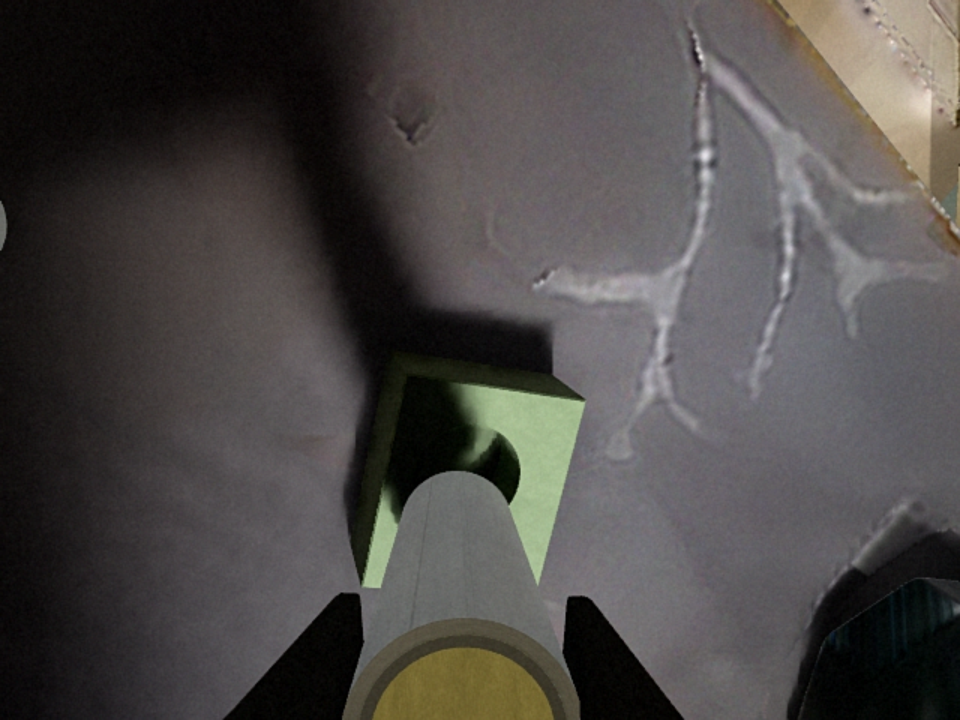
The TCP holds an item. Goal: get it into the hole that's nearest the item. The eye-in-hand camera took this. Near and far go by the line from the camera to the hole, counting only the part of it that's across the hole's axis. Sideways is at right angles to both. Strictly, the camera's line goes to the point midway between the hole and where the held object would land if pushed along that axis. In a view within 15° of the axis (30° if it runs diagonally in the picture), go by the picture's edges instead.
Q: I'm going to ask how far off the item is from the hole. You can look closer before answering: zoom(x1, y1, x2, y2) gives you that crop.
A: zoom(300, 250, 770, 720)
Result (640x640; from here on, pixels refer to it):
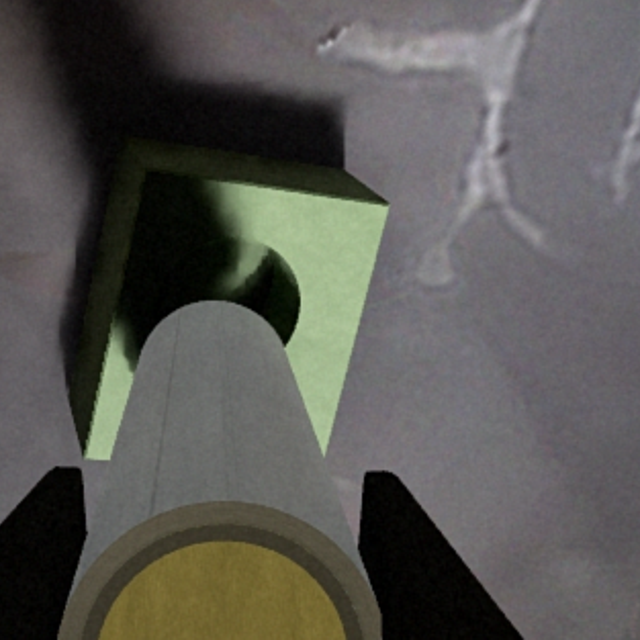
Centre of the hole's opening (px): (226, 311)
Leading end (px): (213, 376)
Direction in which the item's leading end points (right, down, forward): [-0.04, -0.02, 1.00]
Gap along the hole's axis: 5.0 mm
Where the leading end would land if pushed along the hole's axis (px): (207, 365)
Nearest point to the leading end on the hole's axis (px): (233, 321)
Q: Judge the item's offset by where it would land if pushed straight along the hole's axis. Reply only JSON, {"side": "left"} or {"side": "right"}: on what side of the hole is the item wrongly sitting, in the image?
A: {"side": "left"}
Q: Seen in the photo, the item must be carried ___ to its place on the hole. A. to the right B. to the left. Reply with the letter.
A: A
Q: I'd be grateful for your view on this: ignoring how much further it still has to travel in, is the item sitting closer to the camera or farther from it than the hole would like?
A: farther
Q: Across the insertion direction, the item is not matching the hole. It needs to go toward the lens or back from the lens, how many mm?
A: Toward the lens, 7.7 mm.
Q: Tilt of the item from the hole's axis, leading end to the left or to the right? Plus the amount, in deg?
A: Right, 5°
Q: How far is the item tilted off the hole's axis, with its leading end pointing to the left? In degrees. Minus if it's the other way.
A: -5
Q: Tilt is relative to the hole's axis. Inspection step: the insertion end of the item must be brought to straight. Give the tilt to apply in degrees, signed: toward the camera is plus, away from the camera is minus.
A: 19°
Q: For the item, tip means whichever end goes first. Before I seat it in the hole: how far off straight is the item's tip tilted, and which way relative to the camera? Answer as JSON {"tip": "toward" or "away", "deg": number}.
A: {"tip": "away", "deg": 19}
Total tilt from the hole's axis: 20°
